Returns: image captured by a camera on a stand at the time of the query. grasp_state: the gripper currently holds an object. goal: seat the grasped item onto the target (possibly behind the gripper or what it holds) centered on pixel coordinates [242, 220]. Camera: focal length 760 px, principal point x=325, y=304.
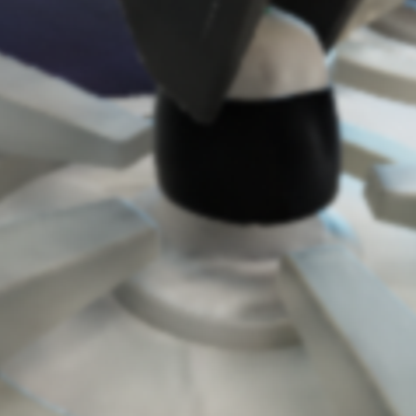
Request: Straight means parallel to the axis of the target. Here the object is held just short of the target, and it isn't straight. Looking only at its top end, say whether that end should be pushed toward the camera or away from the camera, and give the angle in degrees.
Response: Toward the camera, 8.5°
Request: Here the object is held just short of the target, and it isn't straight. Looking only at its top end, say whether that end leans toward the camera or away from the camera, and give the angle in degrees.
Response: Away from the camera, 8.5°
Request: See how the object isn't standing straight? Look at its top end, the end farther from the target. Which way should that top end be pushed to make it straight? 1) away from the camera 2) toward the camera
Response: 2
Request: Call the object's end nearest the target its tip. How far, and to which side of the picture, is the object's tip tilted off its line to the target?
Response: 6.1° to the right
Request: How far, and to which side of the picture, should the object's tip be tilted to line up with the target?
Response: 6.1° to the left
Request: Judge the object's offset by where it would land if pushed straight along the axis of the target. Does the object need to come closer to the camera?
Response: No.
